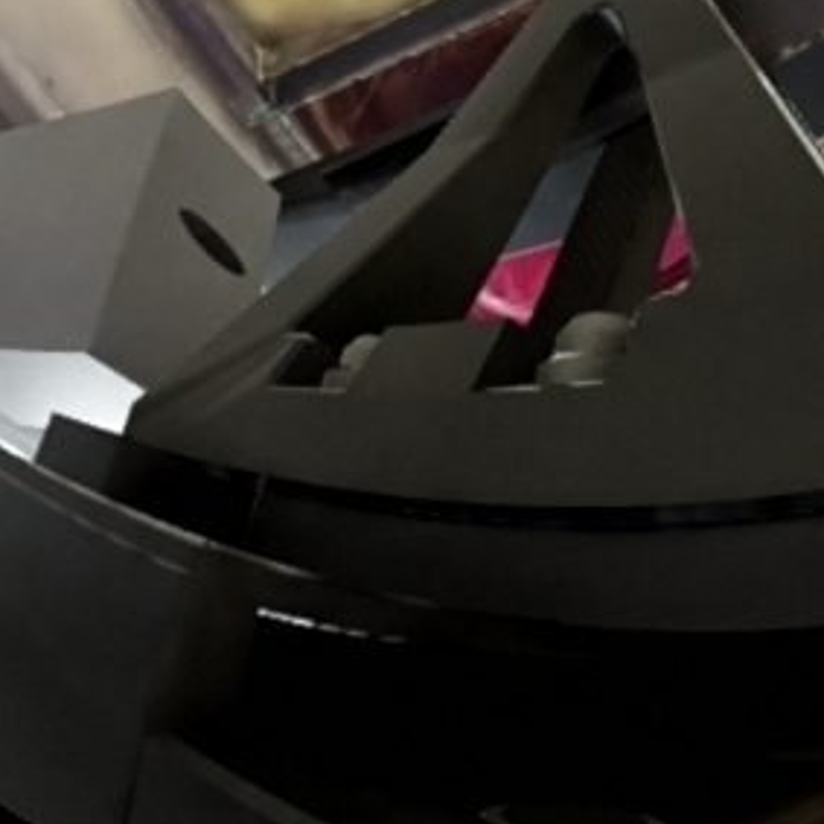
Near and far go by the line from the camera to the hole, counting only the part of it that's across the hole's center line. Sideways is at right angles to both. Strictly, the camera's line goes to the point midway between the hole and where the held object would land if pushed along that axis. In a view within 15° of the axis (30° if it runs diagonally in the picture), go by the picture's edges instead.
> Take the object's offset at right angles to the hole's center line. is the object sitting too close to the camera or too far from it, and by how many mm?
too far from the camera, 2.1 mm
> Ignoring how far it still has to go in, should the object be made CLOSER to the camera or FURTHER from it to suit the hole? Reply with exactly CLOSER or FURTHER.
CLOSER
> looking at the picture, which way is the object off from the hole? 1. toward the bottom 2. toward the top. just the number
2
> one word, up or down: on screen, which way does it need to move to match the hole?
down
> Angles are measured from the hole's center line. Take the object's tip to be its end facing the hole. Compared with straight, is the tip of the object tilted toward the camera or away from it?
The tip is tilted 12° away from the camera.
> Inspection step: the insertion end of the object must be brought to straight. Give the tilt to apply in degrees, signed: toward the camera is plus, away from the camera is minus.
12°
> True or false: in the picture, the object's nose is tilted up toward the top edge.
False
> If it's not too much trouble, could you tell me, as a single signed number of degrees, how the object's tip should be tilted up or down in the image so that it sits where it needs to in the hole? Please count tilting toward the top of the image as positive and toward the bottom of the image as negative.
+7°
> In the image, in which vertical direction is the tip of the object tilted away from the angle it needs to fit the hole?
Down
